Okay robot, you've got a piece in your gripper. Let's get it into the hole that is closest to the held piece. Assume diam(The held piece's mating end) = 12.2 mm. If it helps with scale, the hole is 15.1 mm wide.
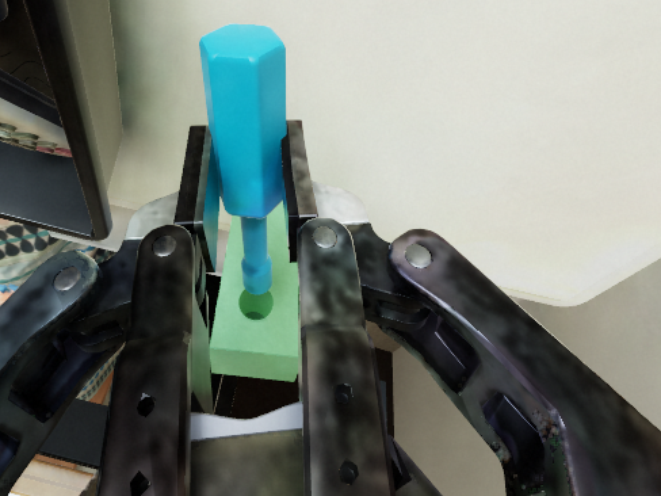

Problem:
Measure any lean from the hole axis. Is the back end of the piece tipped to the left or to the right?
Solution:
left
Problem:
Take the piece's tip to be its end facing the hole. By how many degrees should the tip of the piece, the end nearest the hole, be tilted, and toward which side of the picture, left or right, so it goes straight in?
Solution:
5° to the left
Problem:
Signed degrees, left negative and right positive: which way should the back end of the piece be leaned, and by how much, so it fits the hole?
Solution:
+5°
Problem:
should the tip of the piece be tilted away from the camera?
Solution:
yes
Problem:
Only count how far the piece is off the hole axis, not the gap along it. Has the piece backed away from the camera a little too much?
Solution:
Yes
